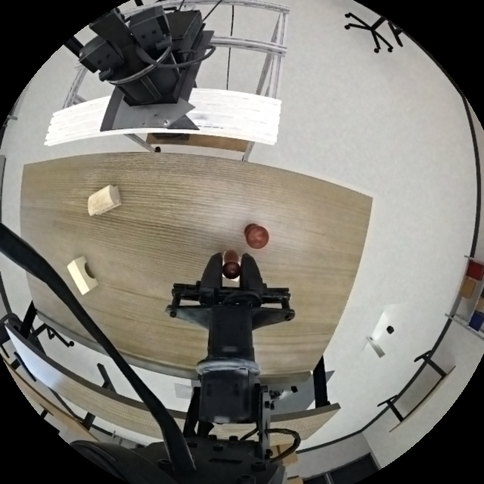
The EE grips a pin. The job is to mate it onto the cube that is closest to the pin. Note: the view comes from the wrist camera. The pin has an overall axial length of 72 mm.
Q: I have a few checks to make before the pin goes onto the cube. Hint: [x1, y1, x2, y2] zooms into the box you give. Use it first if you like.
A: [170, 190, 280, 300]
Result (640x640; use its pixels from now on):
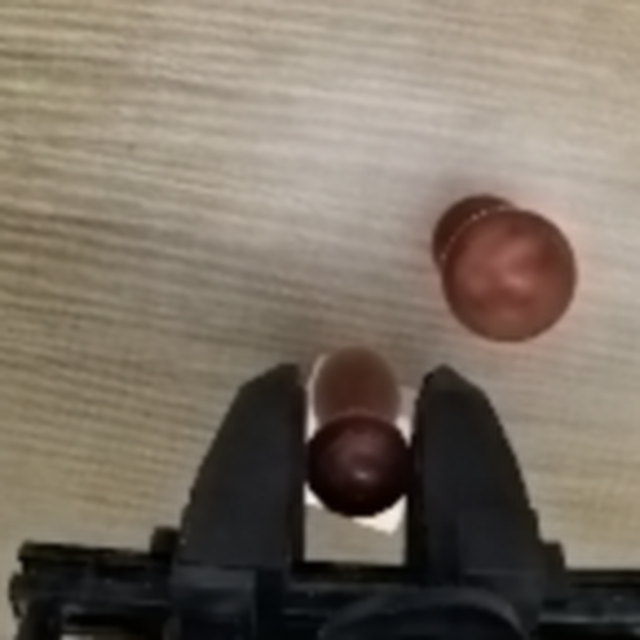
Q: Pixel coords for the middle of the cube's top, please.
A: (357, 462)
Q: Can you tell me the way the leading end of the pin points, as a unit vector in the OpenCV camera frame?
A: [-0.06, -0.15, 0.99]
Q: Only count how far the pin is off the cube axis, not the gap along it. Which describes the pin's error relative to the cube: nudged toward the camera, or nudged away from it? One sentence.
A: It's nudged toward the camera.
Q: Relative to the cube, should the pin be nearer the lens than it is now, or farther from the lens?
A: Farther
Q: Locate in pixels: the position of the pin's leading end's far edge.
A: (357, 416)
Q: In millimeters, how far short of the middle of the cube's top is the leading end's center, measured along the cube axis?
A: Unclear from this far: about 0 to 17 mm. A closer look would help.
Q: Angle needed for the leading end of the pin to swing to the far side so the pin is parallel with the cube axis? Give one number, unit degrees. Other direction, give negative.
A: -3
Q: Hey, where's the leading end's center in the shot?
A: (355, 380)
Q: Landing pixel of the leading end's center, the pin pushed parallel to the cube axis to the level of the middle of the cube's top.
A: (355, 378)
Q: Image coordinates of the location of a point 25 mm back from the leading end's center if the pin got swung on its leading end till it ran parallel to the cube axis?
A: (357, 413)
